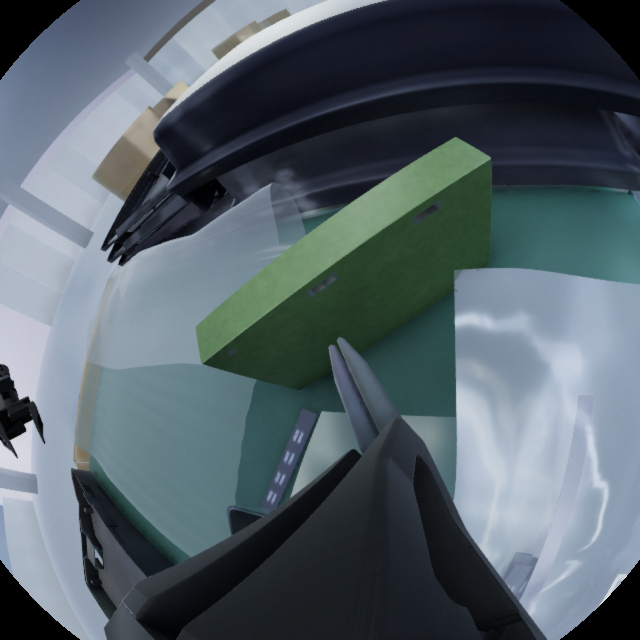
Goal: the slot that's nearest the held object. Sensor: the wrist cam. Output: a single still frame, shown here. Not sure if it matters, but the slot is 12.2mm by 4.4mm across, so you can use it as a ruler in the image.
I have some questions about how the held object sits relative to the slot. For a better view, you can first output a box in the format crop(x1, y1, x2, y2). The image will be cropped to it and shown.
crop(240, 250, 450, 460)
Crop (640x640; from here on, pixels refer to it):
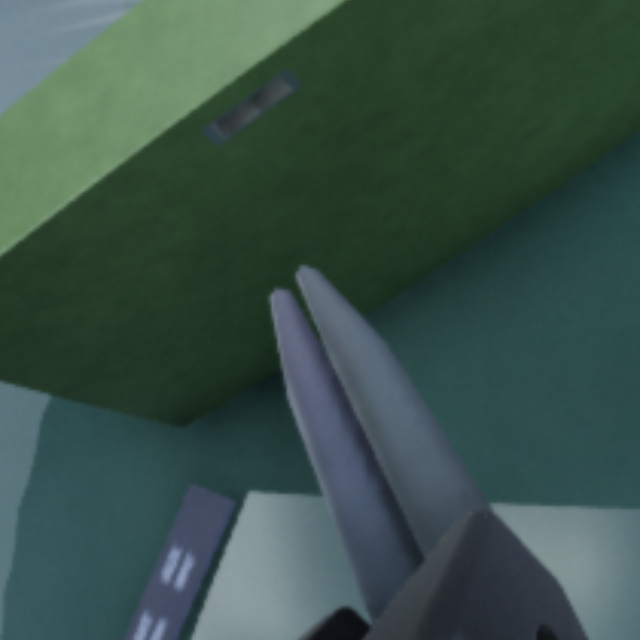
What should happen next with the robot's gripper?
Tilt the held object's back end 2.0 degrees further from the camera, pivoting on its leading end. Turn it 22.6 degrees clockwise, as seen from its back end. Shift the held object 6 mm to the right and 3 mm nearer to the camera. Then slide it straight in.
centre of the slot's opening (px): (251, 108)
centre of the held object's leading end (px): (288, 276)
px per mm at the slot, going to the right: 7.1
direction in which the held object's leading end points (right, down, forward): [-0.36, -0.75, 0.56]
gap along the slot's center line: 25 mm
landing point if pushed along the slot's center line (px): (219, 138)
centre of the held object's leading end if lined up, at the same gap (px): (326, 245)
